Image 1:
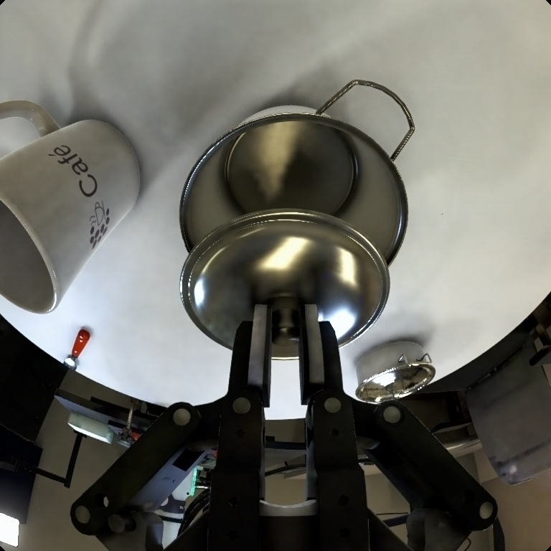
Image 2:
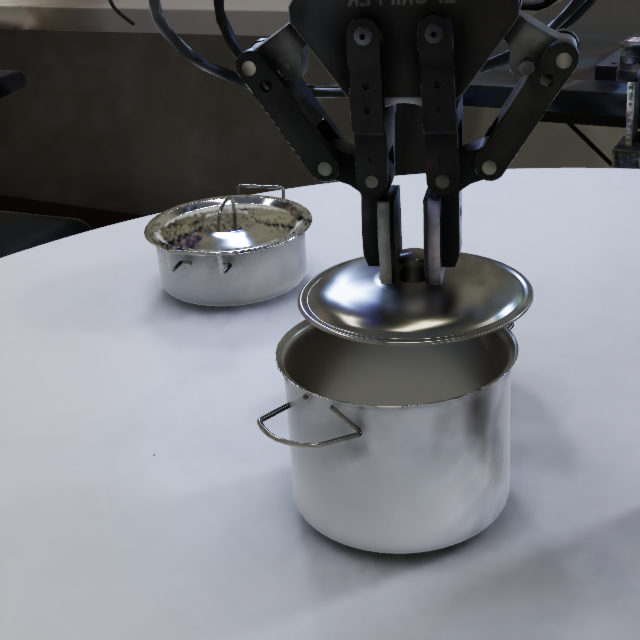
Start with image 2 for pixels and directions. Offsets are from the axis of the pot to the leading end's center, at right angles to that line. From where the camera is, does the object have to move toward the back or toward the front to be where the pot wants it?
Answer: front
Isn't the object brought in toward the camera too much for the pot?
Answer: No
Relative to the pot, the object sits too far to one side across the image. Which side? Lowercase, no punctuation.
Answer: right
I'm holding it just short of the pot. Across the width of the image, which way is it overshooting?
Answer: To the right.
